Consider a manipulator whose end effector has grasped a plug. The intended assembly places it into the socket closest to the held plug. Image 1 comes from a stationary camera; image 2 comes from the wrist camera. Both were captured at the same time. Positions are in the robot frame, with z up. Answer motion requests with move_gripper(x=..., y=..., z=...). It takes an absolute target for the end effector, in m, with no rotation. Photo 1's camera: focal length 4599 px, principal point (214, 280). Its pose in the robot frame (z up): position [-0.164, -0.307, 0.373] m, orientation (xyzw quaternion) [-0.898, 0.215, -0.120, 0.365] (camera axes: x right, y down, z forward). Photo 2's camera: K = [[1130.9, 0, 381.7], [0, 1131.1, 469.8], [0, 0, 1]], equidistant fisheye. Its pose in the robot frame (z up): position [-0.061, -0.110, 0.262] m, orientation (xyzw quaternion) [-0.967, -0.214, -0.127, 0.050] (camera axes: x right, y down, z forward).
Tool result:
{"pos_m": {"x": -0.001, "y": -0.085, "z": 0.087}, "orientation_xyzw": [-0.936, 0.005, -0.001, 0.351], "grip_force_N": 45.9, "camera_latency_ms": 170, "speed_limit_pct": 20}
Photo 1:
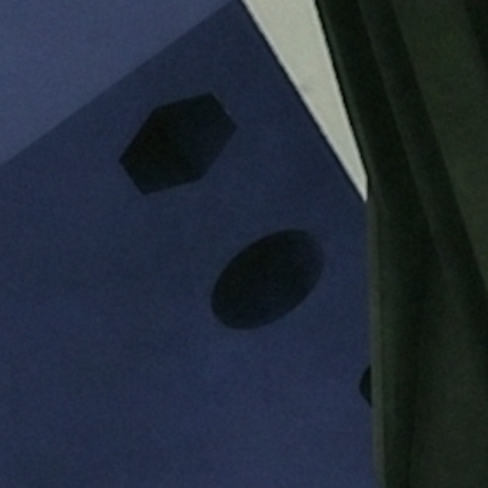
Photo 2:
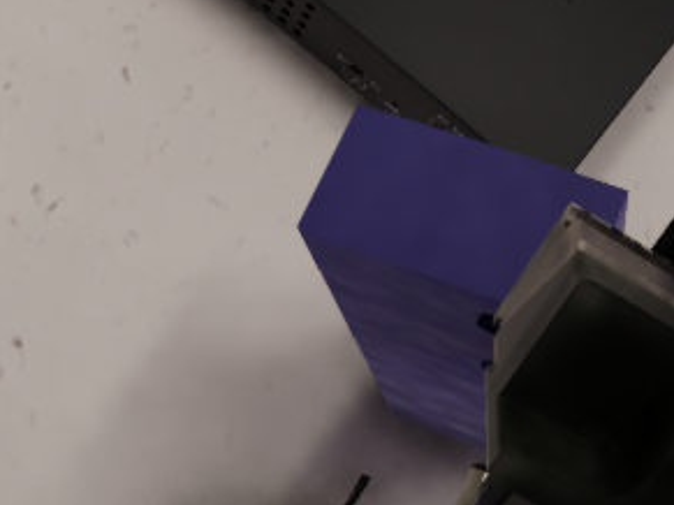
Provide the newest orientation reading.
[-0.936, 0.005, -0.001, 0.351]
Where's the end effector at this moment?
{"x": -0.001, "y": -0.085, "z": 0.087}
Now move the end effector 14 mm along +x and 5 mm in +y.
move_gripper(x=0.013, y=-0.080, z=0.087)
